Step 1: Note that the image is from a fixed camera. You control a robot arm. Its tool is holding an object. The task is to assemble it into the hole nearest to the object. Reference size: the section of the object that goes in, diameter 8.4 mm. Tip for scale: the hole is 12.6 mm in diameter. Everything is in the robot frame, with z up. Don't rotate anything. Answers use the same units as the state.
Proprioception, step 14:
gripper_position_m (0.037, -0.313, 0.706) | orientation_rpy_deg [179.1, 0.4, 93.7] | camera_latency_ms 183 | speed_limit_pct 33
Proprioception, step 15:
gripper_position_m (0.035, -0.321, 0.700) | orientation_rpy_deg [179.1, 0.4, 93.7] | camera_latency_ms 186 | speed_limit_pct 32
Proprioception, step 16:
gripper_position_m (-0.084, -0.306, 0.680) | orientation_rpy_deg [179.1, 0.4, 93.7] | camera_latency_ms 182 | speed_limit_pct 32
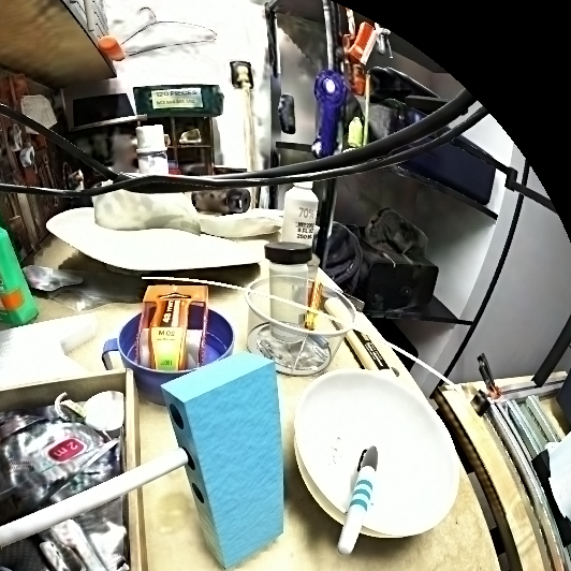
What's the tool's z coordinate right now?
0.680
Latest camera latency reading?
182 ms
